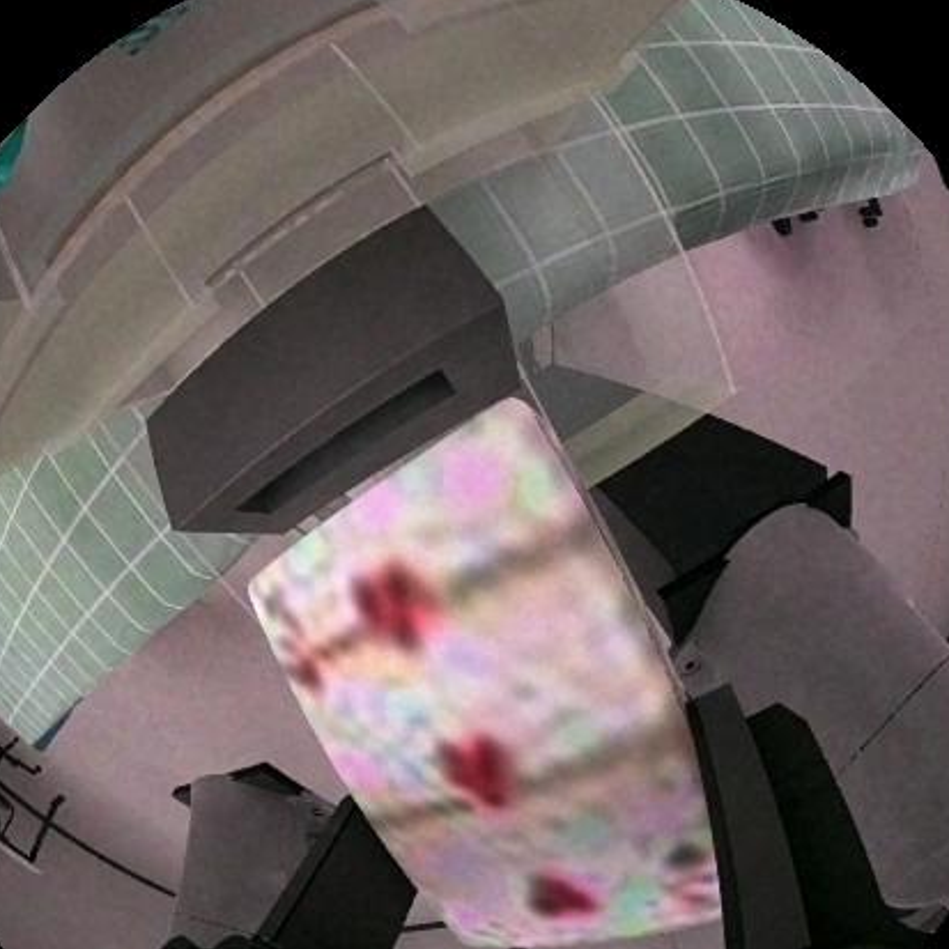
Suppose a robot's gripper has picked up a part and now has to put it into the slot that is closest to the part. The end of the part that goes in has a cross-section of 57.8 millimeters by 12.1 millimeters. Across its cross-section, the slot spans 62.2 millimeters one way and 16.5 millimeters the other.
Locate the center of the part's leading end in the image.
(368, 503)
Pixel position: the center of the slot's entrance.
(340, 449)
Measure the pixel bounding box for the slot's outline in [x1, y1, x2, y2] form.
[233, 367, 456, 514]
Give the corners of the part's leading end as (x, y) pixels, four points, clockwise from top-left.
(244, 583), (510, 387), (533, 408), (290, 573)
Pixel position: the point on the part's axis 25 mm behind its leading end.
(440, 650)
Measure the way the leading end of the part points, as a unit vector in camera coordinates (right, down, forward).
[-0.45, -0.89, 0.10]
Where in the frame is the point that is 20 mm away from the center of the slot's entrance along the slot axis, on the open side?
(374, 520)
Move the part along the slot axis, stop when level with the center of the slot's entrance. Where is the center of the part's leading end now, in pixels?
(311, 379)
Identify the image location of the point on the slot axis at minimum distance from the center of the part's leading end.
(383, 539)
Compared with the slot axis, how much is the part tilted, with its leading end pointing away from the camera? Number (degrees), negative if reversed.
0
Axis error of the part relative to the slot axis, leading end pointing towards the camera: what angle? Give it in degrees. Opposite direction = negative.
0
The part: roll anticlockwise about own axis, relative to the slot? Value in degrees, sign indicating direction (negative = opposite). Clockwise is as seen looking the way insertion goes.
13
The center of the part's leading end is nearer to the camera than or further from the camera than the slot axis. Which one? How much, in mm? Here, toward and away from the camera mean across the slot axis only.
33.3 mm nearer
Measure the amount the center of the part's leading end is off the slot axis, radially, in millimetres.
33.3
